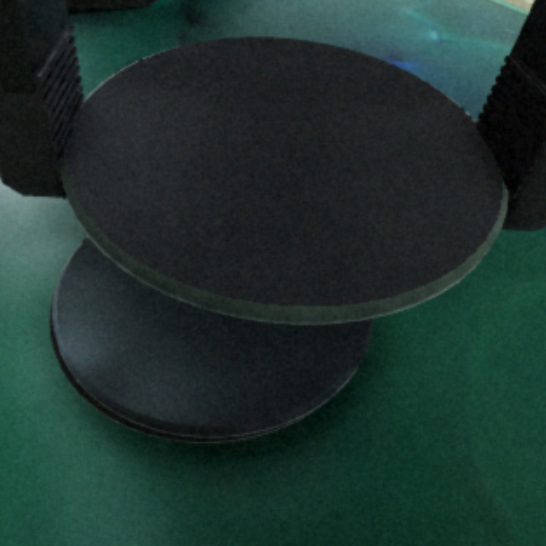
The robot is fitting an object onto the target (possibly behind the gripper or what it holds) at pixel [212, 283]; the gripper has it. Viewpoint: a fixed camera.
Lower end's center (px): [278, 150]
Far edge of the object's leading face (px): [279, 48]
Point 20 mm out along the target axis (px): [214, 203]
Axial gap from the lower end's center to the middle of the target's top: 32.0 mm
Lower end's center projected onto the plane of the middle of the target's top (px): [260, 294]
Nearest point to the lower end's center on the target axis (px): [215, 140]
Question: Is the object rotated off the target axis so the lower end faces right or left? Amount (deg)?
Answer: 1° left
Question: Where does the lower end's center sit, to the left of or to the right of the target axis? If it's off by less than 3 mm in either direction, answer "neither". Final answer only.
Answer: Right
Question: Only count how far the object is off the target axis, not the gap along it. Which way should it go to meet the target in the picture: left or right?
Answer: Left
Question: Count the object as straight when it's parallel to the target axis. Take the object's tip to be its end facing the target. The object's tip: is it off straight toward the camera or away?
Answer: Away, by 5°.
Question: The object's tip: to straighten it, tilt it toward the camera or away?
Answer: Toward, by 5°.
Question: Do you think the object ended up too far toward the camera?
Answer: Yes
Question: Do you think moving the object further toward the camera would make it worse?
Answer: Yes
